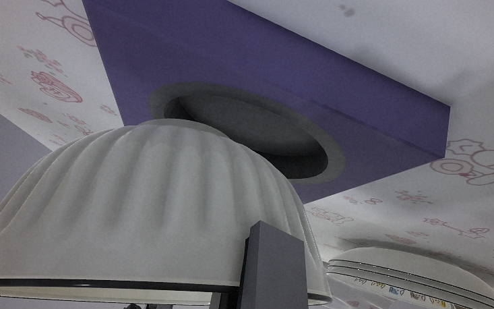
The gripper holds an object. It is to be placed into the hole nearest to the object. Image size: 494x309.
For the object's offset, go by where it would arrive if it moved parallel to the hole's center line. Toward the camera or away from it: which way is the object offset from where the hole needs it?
Toward

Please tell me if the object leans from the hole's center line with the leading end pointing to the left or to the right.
left

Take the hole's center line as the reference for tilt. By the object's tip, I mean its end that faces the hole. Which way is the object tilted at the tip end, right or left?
Left

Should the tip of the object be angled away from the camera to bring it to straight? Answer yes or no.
no

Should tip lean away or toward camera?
toward

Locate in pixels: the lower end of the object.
[183, 147]

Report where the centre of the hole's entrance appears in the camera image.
[244, 144]

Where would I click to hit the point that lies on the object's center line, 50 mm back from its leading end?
[167, 264]

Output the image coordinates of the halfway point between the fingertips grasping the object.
[260, 249]

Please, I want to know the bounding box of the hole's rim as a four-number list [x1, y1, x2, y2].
[163, 94, 328, 179]

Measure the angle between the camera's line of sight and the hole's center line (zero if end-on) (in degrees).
69 deg

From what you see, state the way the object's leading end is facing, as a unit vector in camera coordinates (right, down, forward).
[0.02, -0.90, 0.43]

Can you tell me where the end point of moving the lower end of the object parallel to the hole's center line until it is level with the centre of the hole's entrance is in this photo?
[197, 113]

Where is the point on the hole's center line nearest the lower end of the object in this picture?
[233, 175]

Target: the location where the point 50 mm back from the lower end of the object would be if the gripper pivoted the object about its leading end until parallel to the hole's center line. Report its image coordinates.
[136, 259]
